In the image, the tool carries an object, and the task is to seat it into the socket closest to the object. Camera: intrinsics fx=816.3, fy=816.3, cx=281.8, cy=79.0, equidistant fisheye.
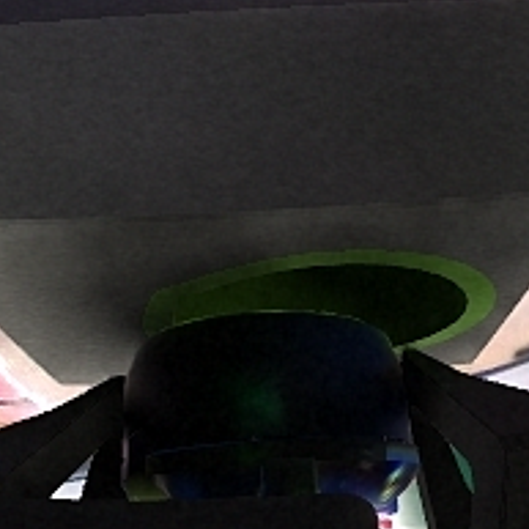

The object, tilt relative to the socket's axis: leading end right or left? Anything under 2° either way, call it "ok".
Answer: ok
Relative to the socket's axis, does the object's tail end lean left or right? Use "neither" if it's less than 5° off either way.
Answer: neither
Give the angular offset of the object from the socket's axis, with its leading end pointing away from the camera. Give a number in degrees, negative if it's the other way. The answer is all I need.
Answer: -1
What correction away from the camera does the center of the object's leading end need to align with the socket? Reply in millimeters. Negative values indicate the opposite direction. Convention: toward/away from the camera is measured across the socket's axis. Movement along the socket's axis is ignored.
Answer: -7
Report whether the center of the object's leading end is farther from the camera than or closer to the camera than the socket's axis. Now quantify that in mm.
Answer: 7 mm farther
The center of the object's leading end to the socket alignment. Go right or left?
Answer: Right
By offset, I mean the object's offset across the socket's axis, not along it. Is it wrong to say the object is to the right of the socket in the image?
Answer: Yes
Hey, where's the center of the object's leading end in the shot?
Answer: (263, 344)
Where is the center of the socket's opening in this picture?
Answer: (320, 320)
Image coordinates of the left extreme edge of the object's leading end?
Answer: (140, 350)
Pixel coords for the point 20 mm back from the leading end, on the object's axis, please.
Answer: (267, 431)
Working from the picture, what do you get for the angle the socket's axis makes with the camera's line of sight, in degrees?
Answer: 72
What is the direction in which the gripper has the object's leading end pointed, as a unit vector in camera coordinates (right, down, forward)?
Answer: [-0.06, -0.83, 0.56]
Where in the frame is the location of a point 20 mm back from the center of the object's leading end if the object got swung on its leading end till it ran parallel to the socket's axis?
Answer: (267, 430)
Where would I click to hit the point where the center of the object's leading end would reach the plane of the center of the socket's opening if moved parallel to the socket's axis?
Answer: (262, 333)
